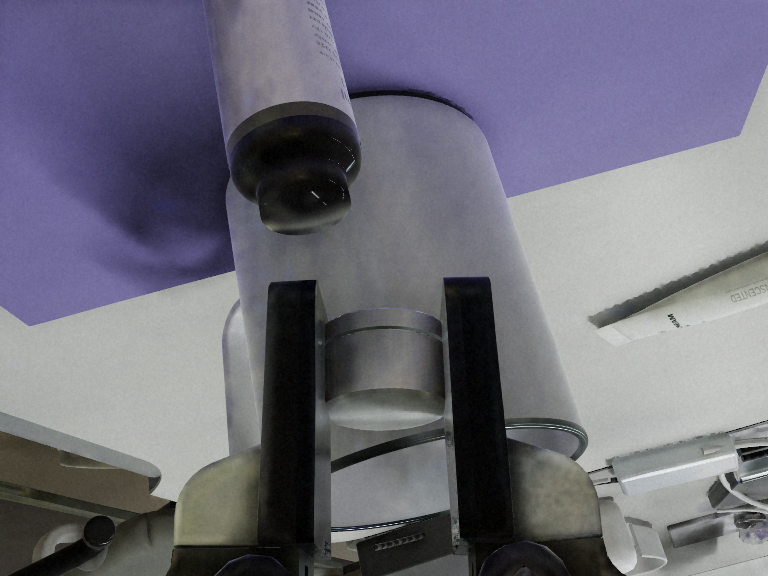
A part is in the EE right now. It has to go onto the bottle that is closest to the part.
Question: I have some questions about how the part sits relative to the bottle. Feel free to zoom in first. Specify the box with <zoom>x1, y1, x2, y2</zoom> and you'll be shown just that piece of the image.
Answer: <zoom>170, 170, 490, 490</zoom>
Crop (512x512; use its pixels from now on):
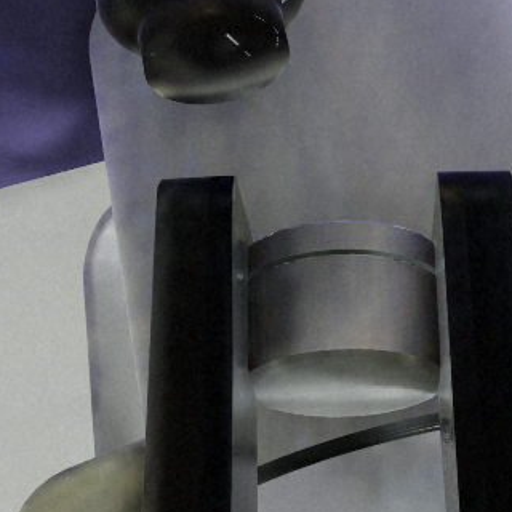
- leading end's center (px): [340, 263]
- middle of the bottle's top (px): [217, 64]
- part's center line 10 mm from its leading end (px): [343, 354]
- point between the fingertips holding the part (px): [337, 214]
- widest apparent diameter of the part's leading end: 207 px
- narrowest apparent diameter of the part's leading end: 84 px
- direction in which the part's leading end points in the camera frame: [-0.03, -0.89, 0.46]
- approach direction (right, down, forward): [-0.21, -0.86, 0.46]
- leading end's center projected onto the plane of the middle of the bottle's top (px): [296, 72]

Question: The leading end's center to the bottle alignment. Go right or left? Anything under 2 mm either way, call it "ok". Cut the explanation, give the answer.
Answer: left

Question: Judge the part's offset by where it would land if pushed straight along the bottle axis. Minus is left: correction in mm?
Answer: -8.3 mm

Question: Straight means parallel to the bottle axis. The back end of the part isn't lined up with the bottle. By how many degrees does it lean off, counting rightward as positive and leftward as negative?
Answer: -10°

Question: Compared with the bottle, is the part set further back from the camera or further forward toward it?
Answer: Further back
